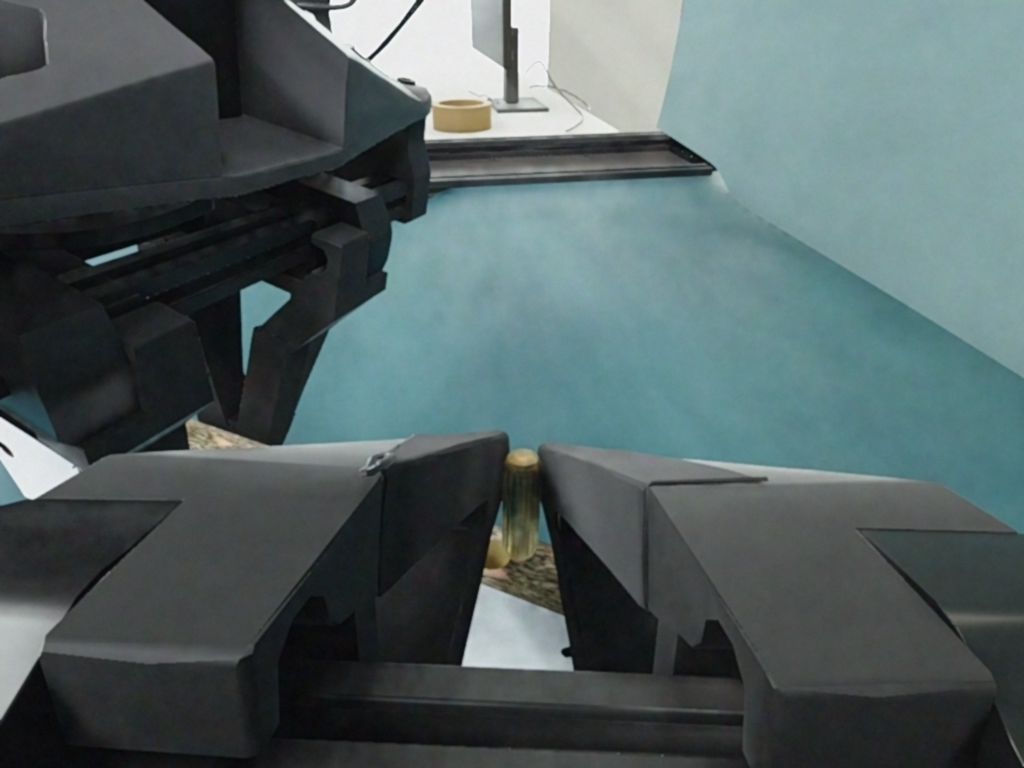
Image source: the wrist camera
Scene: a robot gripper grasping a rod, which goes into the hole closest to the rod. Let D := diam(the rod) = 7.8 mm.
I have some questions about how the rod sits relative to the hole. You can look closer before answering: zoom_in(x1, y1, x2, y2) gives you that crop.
zoom_in(410, 450, 590, 630)
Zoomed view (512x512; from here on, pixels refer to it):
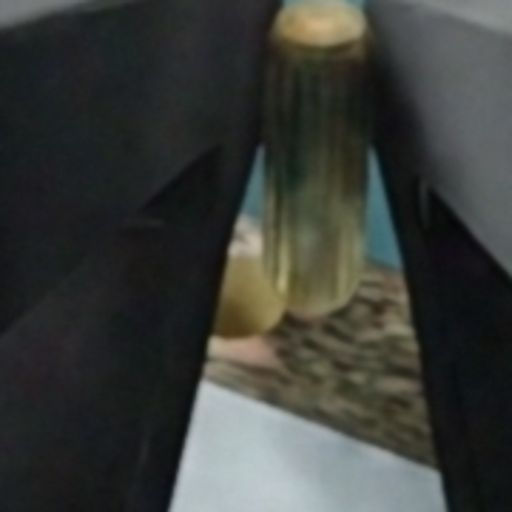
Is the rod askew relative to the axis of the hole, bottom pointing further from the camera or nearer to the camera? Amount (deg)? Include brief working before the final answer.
If it were straight, the rod would be seen about 40° from end-on
It's seen about 46° from end-on
Its upper end leans 46 - 40 = 6° further from the camera, so its bottom points nearer to the camera
Answer: 6° nearer
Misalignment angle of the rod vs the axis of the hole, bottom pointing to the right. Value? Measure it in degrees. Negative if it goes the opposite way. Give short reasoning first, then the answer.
Bottom at (311, 287)
20 mm back along its center line: (319, 74)
If it were straight, that would be at (314, 95)
The difference has a component of 5.7 px to the right
At about 14.31 px/mm, that's 5.7 / 14.31 = 0.4 mm
Its upper end leans asin(0.4 / 20) = 1° that way, so its bottom points to the left
Answer: -1
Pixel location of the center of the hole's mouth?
(233, 297)
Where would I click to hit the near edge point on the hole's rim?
(232, 341)
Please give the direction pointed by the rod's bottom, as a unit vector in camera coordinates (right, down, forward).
[-0.02, 0.89, 0.46]
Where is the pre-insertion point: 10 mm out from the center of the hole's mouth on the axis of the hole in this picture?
(230, 207)
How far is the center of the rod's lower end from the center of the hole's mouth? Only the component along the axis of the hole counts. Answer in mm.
1.5 mm
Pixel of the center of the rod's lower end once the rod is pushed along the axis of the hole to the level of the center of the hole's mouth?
(311, 300)
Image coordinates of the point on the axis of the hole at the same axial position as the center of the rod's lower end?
(232, 284)
